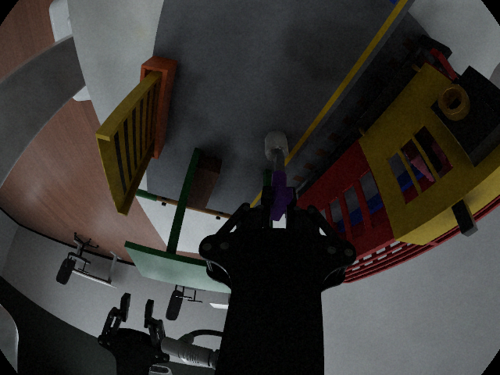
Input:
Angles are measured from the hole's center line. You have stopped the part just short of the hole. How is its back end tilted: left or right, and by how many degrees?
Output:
Left, 4°
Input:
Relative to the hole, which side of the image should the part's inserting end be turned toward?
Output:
Left
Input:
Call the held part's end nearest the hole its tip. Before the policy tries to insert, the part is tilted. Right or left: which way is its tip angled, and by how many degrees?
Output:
Right, 4 degrees
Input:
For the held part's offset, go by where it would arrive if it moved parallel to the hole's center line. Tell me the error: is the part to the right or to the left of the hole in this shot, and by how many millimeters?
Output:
To the right, 2 millimeters
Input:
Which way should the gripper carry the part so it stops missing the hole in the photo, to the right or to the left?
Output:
It should carry it to the left.
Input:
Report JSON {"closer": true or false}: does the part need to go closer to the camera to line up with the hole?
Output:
{"closer": false}
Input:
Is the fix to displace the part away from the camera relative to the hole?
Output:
Yes
